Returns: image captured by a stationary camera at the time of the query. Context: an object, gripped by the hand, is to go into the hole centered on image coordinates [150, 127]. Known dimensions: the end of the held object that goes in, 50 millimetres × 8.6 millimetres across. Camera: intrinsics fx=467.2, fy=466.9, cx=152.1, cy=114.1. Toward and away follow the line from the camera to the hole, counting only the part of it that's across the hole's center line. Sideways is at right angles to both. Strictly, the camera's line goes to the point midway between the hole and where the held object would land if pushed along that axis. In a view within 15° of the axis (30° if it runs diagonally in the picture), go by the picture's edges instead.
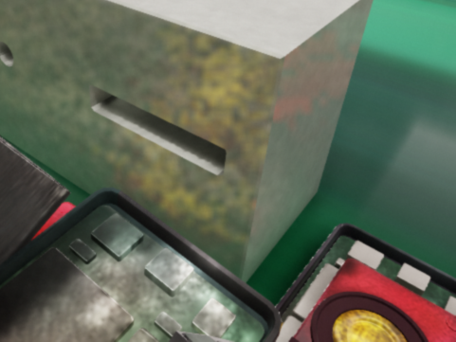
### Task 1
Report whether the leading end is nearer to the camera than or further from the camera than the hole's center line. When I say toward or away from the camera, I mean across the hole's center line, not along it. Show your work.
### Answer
Leading end at (187, 250), hole at (150, 127)
Gap along the axis ≈ 27.2 mm
Pushed straight in, it lands at (249, 186)
Its miss has a component of 37.6 px nearer to the camera
Scale that way ≈ 2.37 px/mm
Offset = 37.6 / 2.37 = 15.9 mm
=> nearer
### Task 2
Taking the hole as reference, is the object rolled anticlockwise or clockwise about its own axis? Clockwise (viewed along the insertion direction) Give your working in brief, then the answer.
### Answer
Across its leading end, its midline runs from (112, 193) to (280, 320)
Matched to the hole, that would run from (112, 200) to (282, 314)
So it's rolled about 6° clockwise
=> clockwise
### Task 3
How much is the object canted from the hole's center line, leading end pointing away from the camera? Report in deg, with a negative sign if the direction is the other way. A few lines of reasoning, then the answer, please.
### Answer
If it were straight, the object would be seen about 57° from end-on
It's seen about 61° from end-on
Its rear end leans 61 - 57 = 4° further from the camera, so its leading end points nearer to the camera
=> -4
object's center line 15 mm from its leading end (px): (143, 297)
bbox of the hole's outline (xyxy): [89, 83, 226, 178]
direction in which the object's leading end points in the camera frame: [0.65, -0.47, 0.60]
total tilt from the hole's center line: 3°
